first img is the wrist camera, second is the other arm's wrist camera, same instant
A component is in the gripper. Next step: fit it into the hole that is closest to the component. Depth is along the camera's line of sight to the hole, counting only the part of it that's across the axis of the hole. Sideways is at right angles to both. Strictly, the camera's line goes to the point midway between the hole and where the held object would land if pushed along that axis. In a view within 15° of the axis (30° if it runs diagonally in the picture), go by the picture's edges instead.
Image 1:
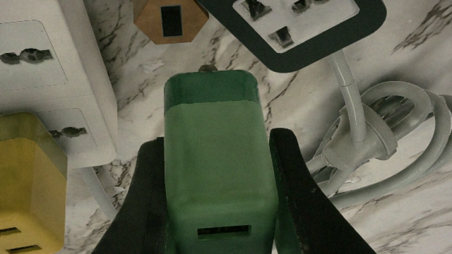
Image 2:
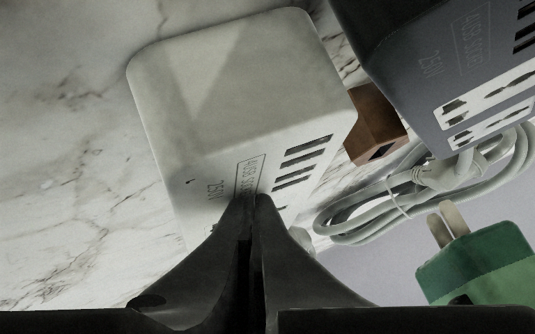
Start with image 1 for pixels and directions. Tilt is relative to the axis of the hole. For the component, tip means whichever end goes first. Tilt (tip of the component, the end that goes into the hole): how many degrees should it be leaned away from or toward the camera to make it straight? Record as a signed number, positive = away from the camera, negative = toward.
-8.0°

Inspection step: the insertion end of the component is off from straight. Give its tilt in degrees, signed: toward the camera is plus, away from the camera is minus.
-8.0°

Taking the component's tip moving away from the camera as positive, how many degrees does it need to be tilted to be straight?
-8.0°

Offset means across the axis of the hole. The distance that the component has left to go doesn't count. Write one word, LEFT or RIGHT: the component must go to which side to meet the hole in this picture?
LEFT

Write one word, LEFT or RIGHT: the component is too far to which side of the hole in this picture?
RIGHT

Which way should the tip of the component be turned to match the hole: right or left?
Left
